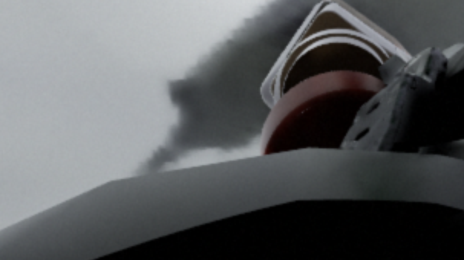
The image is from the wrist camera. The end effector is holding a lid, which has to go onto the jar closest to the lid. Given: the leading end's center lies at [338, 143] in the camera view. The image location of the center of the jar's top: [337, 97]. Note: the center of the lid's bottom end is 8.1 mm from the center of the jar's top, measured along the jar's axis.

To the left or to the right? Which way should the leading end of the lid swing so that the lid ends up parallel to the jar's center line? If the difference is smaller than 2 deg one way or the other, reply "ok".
Right
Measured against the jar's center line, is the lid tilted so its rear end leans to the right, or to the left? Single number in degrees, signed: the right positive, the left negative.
10
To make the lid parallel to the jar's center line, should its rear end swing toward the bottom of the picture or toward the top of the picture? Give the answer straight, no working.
Up
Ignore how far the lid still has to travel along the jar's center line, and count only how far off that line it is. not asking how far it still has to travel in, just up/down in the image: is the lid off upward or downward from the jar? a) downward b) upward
a
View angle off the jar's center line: 12 deg
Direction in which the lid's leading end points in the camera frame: [-0.18, -0.36, 0.92]
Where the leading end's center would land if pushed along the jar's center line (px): [338, 135]
